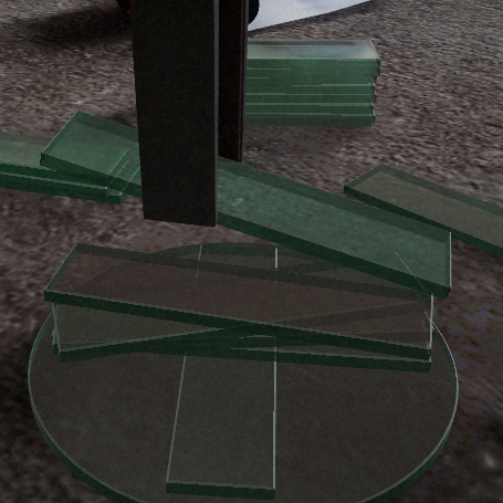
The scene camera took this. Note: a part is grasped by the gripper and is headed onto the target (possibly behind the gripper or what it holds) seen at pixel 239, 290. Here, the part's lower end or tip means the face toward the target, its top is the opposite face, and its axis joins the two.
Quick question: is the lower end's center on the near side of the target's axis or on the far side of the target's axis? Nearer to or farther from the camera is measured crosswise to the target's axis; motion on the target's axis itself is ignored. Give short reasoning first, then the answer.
Lower end at (249, 205), target at (239, 290)
Gap along the axis ≈ 32.2 mm
Pushed straight on, it lands at (245, 293)
Its miss has a component of 2.9 px to the near side
Scale that way ≈ 1.82 px/mm
Offset = 2.9 / 1.82 = 1.6 mm
=> near side

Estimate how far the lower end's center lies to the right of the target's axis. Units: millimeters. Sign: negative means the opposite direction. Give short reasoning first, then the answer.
Lower end at (249, 205), target at (239, 290)
Gap along the axis ≈ 32.2 mm
Pushed straight on, it lands at (245, 293)
Its miss has a component of 5.7 px right
Scale that way ≈ 3.15 px/mm
Offset = 5.7 / 3.15 = 1.8 mm
=> 1.8

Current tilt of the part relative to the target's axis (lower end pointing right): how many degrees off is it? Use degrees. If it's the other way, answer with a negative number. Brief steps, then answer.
Lower end at (249, 205)
10 mm back along its center line: (258, 177)
If it were straight, that would be at (250, 175)
The difference has a component of 7.8 px right
At about 3.45 px/mm, that's 7.8 / 3.45 = 2.3 mm
Its top leans asin(2.3 / 10) = 13° that way, so its lower end points left
=> -13

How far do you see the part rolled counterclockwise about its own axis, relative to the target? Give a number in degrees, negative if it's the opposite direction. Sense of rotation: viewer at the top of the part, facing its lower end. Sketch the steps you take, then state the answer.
Across its lower end, its midline runs from (58, 142) to (445, 270)
Matched to the target, that would run from (58, 141) to (445, 270)
So it's rolled about 0°
=> 0

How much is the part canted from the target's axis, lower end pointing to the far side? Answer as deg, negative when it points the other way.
3
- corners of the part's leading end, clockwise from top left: (74, 121), (445, 243), (445, 299), (39, 165)
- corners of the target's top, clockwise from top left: (77, 242), (434, 290), (433, 347), (45, 290)
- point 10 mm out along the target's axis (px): (240, 264)
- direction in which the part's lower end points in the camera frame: [-0.22, 0.77, 0.60]
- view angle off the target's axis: 55°
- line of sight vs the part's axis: 58°
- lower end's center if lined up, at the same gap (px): (243, 202)
